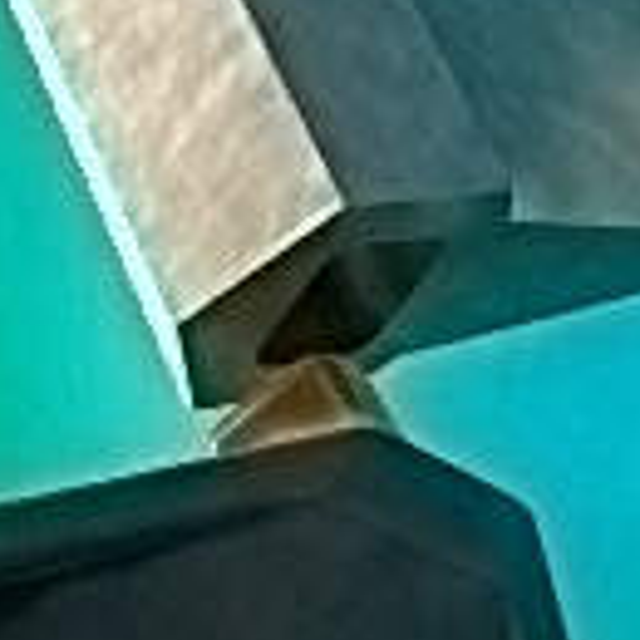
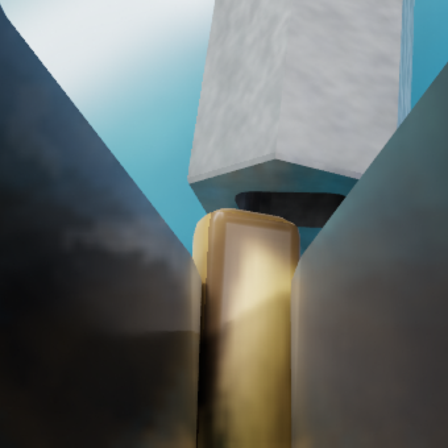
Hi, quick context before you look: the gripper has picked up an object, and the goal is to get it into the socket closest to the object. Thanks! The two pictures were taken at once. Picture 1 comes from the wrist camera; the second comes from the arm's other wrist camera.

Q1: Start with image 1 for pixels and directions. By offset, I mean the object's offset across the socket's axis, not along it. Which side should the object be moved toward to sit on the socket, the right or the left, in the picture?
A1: right
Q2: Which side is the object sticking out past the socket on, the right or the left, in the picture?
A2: left
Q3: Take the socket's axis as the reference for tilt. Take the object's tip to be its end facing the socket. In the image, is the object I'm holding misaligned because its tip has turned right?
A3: No
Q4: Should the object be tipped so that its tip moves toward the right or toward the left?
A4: Its tip should move toward the right.
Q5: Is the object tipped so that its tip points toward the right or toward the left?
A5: Its tip points toward the left.
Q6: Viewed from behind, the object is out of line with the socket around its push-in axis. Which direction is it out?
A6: Clockwise
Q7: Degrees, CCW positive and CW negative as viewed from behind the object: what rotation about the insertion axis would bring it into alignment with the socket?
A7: 35°
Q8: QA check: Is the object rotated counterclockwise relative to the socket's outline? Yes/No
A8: No
